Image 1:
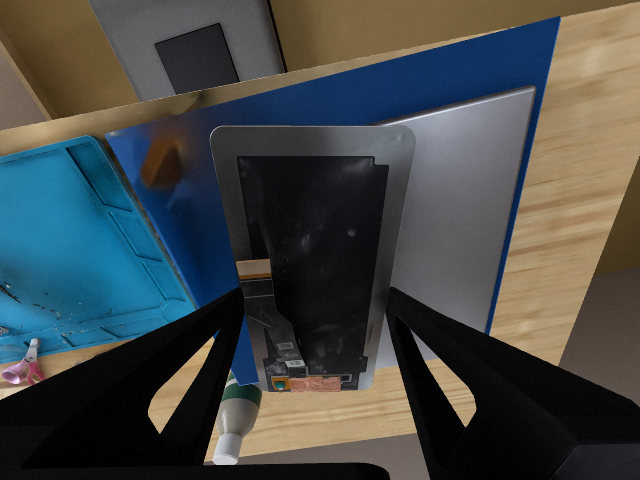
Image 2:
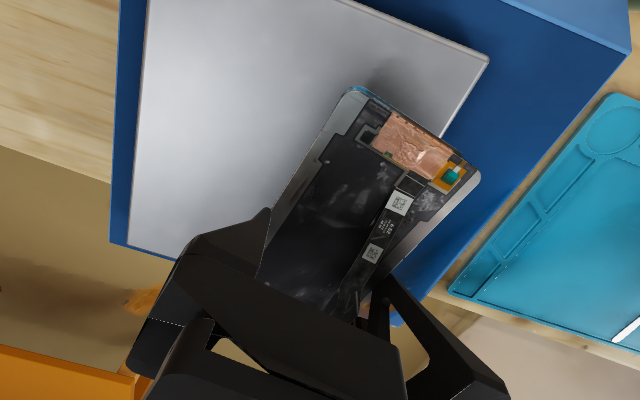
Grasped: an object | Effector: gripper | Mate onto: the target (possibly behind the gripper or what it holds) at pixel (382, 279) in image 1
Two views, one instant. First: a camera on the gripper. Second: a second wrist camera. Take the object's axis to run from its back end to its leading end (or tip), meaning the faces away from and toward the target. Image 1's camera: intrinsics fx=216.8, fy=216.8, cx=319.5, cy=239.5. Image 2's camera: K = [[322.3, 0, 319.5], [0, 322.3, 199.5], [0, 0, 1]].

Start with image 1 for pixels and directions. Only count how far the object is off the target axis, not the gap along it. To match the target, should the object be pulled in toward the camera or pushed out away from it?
Pushed out

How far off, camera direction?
21.1 mm too close to the camera.

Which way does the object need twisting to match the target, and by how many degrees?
Counterclockwise, 9.9°

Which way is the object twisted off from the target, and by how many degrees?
Clockwise, 9.9°

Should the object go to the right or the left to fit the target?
It should go to the right.
